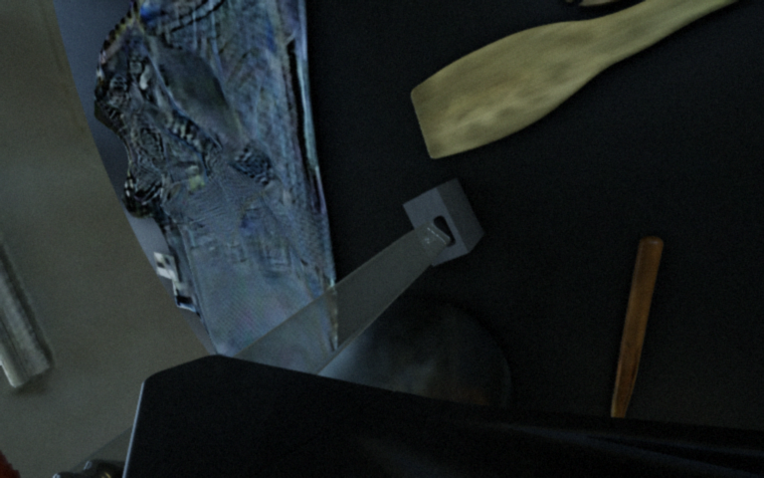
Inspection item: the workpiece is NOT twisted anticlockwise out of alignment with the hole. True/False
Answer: False
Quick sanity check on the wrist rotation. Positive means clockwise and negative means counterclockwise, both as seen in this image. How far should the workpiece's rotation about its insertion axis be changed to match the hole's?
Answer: 26.7°
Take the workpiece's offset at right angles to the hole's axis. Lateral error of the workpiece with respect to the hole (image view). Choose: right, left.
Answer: Left
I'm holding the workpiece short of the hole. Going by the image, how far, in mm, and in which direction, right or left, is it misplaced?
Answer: 1 mm, left
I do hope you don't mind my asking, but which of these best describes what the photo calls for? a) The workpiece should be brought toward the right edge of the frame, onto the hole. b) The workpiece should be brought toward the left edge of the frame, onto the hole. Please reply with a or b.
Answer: a
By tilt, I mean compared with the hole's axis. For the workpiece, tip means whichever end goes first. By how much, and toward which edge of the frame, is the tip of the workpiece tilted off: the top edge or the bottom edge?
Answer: 3.6° toward the bottom edge
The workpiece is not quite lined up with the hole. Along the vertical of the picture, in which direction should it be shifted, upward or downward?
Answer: Downward
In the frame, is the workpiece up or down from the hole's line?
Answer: It's up from the line in the frame.
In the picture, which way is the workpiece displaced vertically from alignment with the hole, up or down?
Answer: Up
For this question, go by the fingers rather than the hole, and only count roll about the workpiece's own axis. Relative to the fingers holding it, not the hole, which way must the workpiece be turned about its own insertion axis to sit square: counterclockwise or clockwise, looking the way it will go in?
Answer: Counterclockwise
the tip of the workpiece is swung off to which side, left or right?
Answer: left
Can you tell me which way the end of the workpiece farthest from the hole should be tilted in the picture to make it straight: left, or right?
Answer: Left
